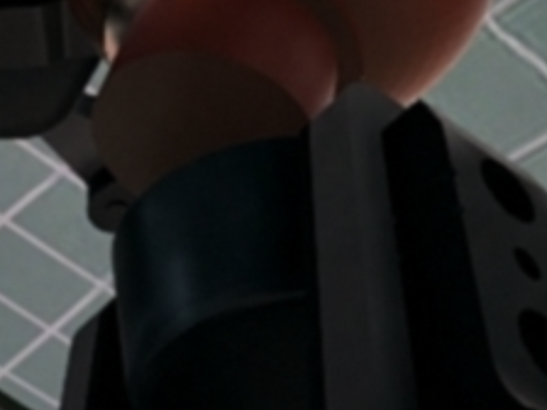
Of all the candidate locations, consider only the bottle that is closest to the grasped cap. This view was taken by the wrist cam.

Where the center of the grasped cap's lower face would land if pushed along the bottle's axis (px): [274, 181]
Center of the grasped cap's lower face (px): [261, 233]
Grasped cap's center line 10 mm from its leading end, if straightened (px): [241, 311]
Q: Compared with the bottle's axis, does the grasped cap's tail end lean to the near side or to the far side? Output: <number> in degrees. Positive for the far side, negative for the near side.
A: 3
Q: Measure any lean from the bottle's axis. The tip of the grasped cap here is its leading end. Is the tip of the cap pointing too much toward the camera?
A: Yes
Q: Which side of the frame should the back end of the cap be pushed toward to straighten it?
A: Left
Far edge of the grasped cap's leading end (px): [230, 318]
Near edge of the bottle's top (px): [226, 56]
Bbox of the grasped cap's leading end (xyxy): [110, 134, 404, 318]
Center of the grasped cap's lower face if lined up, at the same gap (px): [186, 194]
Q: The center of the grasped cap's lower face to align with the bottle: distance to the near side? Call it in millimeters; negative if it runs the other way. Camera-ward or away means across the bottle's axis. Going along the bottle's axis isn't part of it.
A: 2
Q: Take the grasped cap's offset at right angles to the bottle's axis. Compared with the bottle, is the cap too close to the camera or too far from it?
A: Too far
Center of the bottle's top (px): [203, 143]
